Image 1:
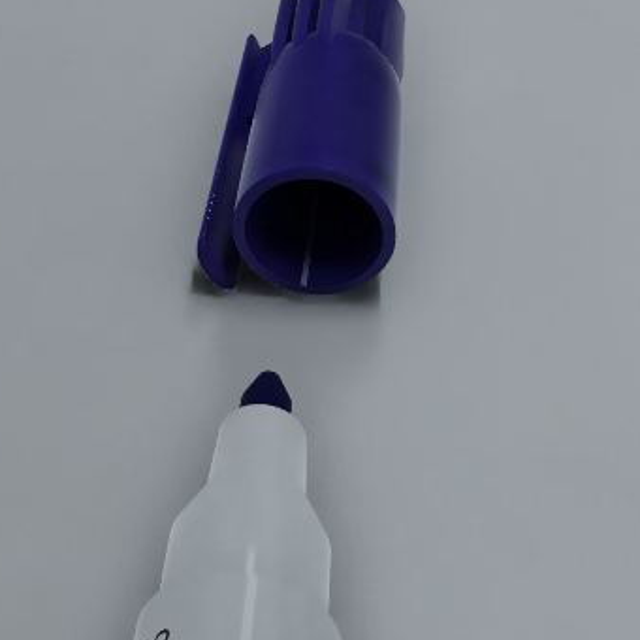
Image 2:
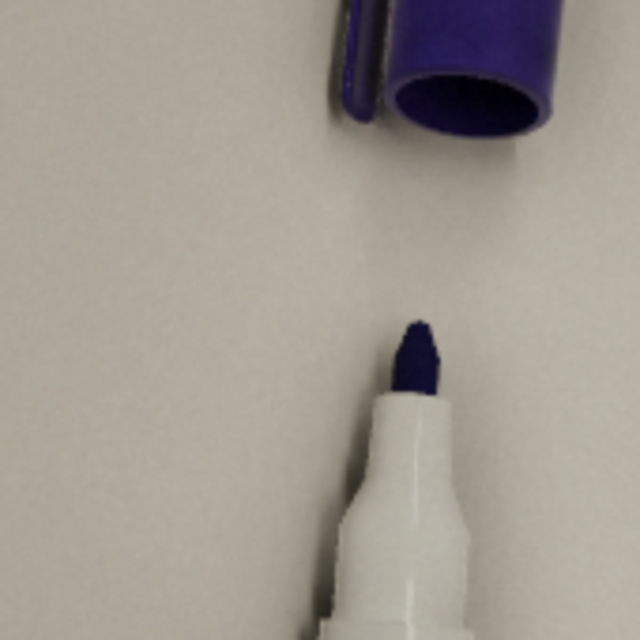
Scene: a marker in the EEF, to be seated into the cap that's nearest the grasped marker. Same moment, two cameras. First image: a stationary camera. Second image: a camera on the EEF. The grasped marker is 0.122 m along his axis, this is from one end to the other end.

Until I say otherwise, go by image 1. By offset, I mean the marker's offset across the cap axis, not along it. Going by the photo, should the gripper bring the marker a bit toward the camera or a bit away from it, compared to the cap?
A bit toward the camera, 1 mm.
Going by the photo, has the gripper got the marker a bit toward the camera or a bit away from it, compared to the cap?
A bit away from the camera, 1 mm.
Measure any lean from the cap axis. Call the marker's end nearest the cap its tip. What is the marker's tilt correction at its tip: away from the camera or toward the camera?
The tip needs 2° toward the camera.
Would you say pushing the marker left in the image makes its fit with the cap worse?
Yes
